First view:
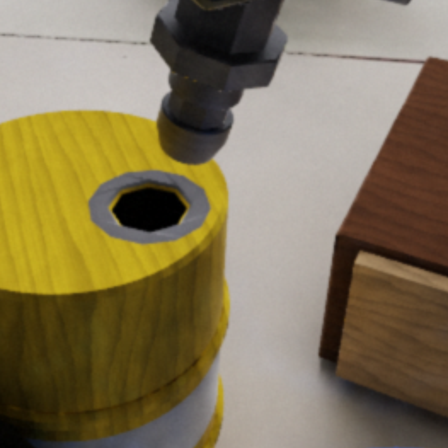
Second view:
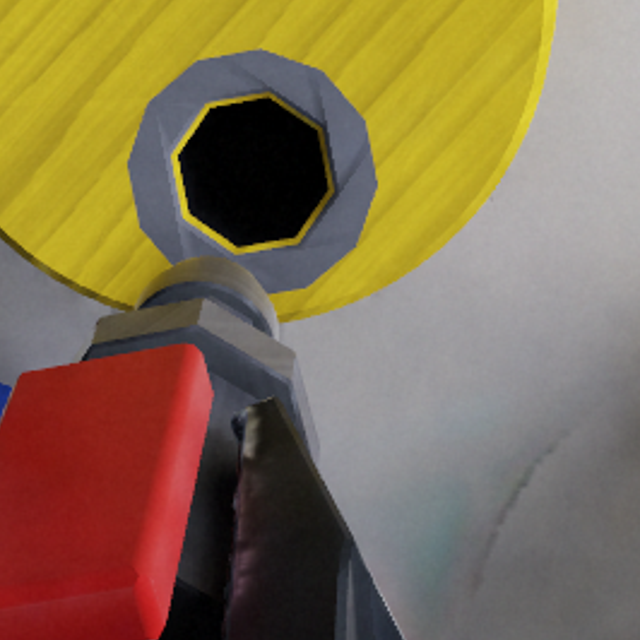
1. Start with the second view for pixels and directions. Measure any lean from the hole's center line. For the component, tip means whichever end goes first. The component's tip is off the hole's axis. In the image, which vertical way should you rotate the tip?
Down
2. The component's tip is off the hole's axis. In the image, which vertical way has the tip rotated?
Up
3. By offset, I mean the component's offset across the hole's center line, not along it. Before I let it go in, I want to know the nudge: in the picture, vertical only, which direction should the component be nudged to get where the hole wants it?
Up
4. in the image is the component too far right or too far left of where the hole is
too far left
